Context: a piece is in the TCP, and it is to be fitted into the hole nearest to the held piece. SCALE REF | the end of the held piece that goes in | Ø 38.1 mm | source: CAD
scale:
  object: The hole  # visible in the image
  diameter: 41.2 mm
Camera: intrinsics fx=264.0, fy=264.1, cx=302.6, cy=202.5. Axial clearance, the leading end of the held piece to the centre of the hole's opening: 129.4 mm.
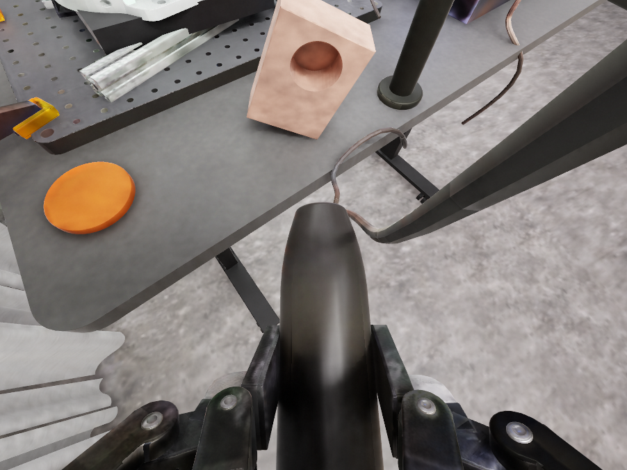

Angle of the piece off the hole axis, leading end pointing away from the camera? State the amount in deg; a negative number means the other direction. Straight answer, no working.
-10
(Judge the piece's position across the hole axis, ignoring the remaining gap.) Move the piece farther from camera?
Yes
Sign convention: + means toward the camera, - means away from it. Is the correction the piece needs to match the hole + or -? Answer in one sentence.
The correction is -.
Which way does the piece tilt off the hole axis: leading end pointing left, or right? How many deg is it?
0°
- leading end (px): [320, 209]
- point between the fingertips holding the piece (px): [325, 345]
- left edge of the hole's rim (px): [289, 70]
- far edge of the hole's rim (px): [316, 91]
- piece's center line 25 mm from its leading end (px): [322, 259]
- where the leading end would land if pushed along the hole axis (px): [316, 58]
